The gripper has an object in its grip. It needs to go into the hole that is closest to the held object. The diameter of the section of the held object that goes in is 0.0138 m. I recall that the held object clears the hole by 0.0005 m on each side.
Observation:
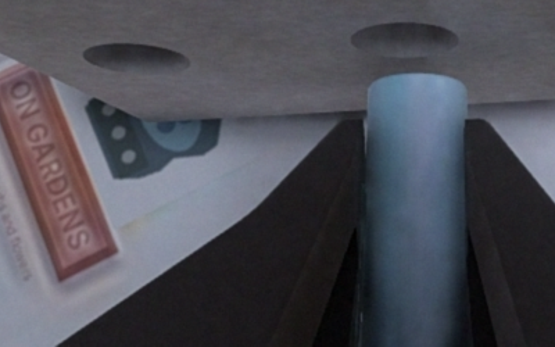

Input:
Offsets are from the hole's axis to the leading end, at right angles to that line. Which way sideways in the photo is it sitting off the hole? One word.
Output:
right

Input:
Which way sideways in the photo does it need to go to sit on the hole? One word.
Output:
left

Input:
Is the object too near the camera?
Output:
No

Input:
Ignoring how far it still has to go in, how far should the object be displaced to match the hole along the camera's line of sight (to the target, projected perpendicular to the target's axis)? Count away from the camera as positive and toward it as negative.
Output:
-4.2 mm

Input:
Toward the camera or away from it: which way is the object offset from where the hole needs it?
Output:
Away
